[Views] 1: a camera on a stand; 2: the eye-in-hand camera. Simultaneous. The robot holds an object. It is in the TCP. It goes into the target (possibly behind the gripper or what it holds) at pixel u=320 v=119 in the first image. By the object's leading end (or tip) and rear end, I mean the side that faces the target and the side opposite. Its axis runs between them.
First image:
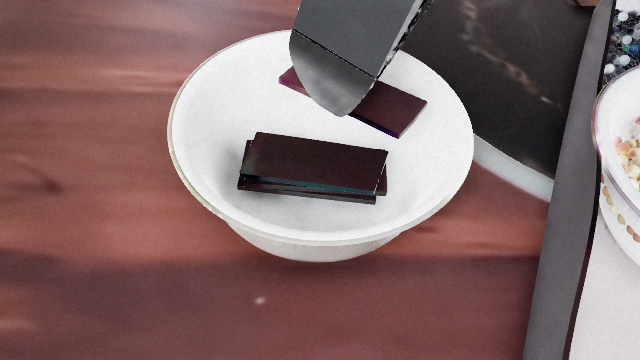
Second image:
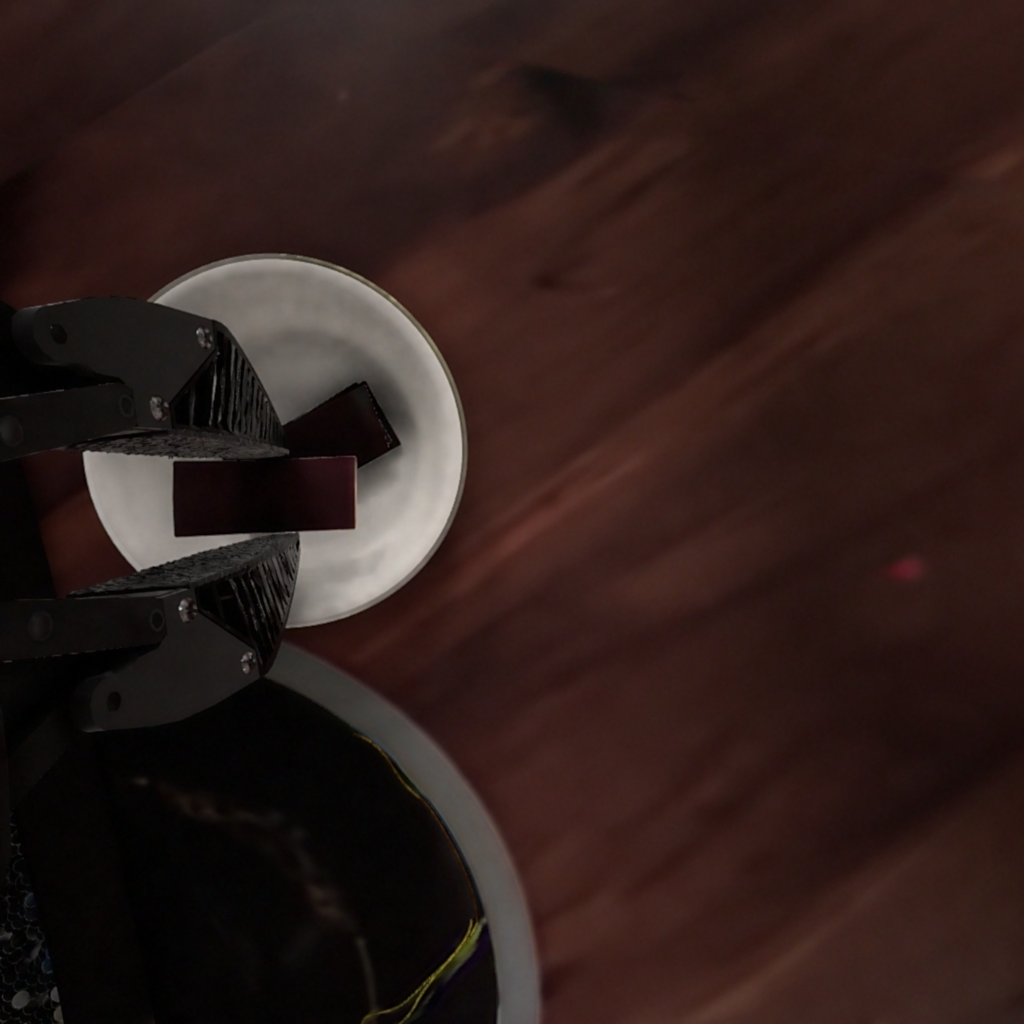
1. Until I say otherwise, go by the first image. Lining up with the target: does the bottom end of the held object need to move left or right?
left

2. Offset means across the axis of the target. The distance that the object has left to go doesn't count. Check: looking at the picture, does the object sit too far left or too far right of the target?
Too far right

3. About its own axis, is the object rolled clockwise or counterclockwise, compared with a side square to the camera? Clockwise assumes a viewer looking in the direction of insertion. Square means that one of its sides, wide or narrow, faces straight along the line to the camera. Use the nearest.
clockwise

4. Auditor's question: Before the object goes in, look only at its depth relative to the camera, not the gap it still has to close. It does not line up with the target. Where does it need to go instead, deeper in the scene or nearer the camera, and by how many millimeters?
Nearer the camera, 11.9 mm

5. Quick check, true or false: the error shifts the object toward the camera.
False

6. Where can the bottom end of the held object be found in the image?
(351, 94)

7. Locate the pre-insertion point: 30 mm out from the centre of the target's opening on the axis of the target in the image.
(326, 52)

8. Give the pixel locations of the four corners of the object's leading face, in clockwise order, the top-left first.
(277, 82), (309, 53), (427, 106), (400, 140)

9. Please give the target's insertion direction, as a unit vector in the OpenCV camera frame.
[-0.06, 0.65, 0.76]

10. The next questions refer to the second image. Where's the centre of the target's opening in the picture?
(281, 444)

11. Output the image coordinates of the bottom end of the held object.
(267, 496)

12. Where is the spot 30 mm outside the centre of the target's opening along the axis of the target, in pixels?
(255, 439)

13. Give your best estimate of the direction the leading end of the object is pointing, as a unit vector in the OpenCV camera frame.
[-0.11, -0.06, 0.99]

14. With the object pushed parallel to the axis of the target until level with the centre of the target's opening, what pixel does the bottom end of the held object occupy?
(270, 495)

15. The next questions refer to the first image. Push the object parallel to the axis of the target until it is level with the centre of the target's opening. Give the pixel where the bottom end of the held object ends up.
(351, 100)
